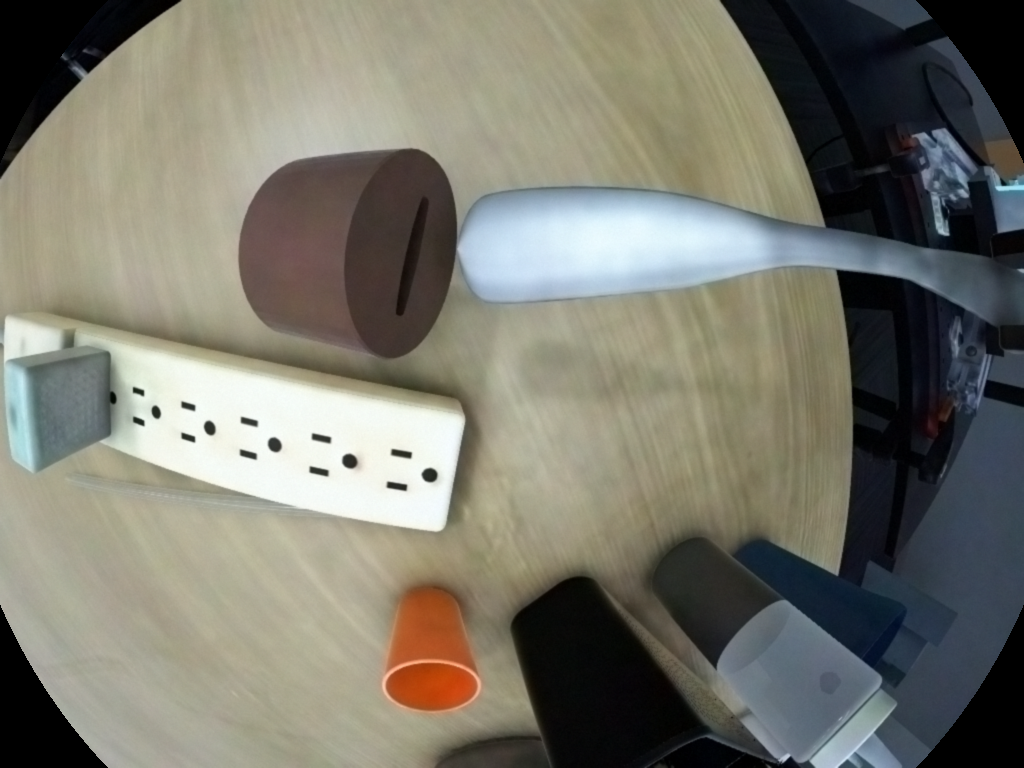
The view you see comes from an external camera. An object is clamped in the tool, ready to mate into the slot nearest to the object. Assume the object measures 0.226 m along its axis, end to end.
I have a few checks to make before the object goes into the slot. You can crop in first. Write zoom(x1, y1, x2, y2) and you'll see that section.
zoom(370, 110, 920, 660)
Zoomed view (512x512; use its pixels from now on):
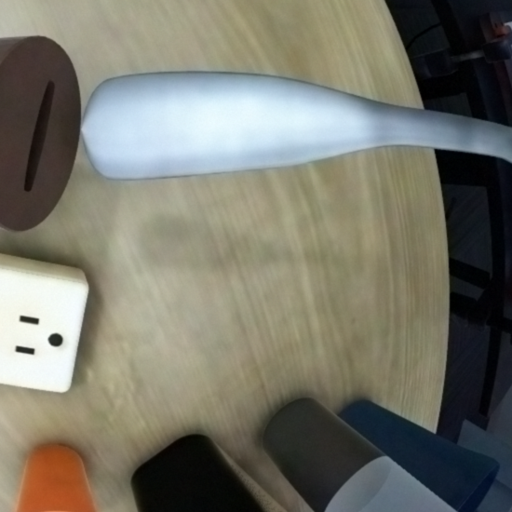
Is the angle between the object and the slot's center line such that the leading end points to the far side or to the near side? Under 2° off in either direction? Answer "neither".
near side
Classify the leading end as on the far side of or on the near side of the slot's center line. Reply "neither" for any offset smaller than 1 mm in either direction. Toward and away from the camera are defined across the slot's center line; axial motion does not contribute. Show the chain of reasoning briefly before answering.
Leading end at (82, 129), slot at (39, 135)
Gap along the axis ≈ 11.0 mm
Pushed straight in, it lands at (37, 124)
Its miss has a component of 3.5 px to the near side
Scale that way ≈ 2.26 px/mm
Offset = 3.5 / 2.26 = 1.5 mm
Answer: near side
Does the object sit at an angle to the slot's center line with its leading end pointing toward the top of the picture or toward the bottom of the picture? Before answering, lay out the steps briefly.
Leading end at (82, 129)
50 mm back along its center line: (326, 125)
If it were straight, that would be at (327, 177)
The difference has a component of 51.1 px toward the top of the picture
At about 4.99 px/mm, that's 51.1 / 4.99 = 10.2 mm
Its back end leans asin(10.2 / 50) = 12° that way, so its leading end points toward the bottom of the picture
Answer: down
